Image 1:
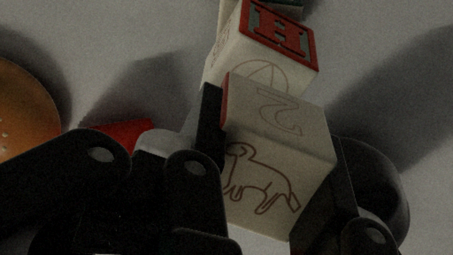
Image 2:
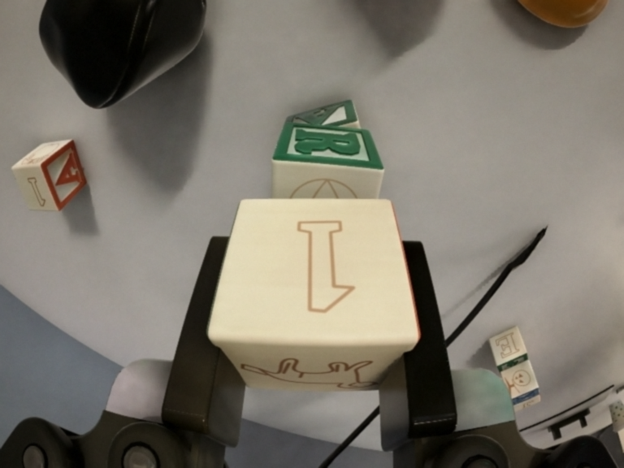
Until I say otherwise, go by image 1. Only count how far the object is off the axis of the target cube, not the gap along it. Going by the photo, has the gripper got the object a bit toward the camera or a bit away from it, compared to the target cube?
A bit away from the camera, 3 mm.
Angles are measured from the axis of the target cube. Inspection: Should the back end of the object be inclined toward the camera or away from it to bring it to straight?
The back end should be inclined 7° away from the camera.
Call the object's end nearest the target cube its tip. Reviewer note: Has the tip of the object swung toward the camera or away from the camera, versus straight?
The tip has swung 7° away from the camera.
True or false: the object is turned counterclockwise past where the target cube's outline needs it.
True
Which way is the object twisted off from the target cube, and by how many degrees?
Counterclockwise, 5°
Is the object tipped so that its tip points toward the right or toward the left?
Its tip points toward the left.
